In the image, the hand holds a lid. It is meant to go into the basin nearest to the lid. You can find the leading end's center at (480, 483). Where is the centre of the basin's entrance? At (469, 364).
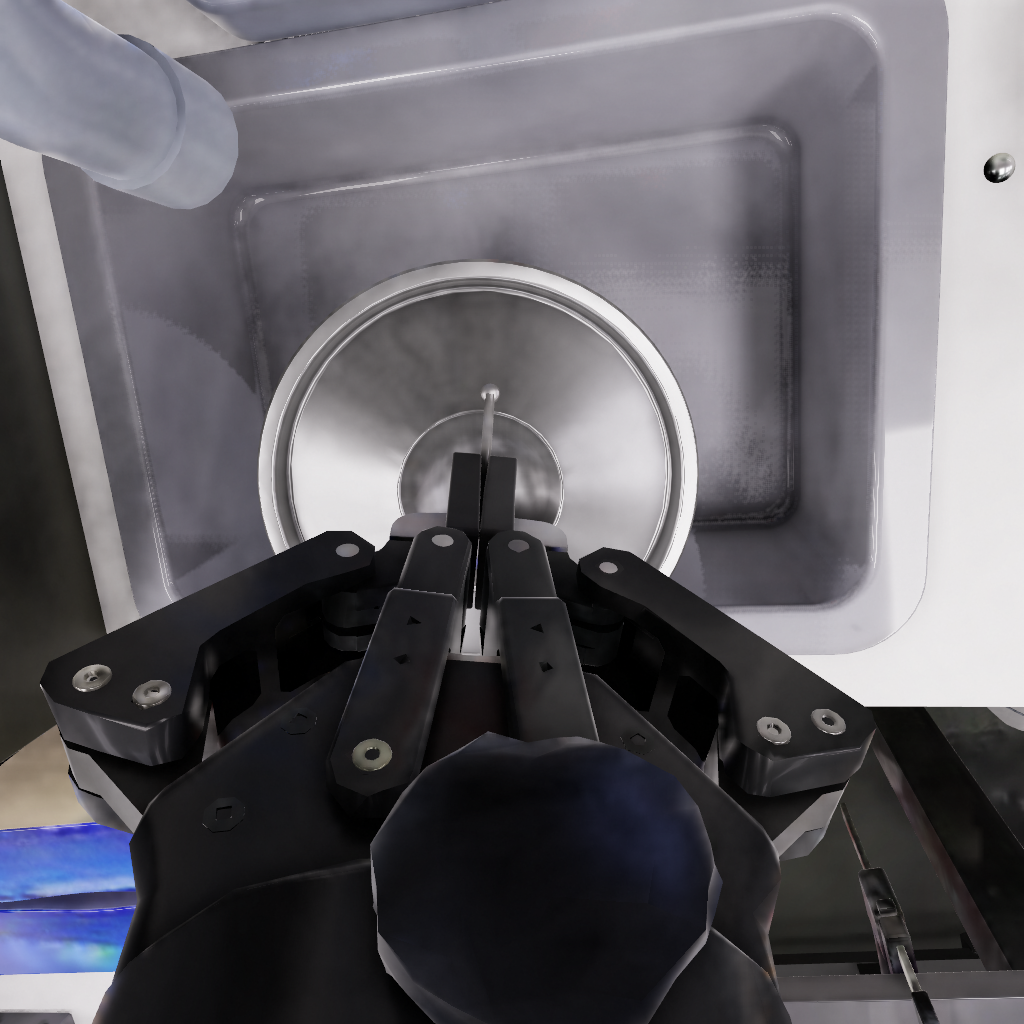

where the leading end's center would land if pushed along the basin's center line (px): (493, 471)
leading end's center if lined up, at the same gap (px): (454, 367)
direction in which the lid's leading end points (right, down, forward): [-0.04, -0.29, 0.96]

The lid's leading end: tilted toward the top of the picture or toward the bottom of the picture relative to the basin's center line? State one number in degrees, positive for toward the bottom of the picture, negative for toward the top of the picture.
-3

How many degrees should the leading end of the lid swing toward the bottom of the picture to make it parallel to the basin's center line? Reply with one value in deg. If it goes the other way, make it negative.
3

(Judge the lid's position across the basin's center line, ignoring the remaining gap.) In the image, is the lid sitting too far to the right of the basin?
Yes

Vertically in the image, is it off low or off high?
Low
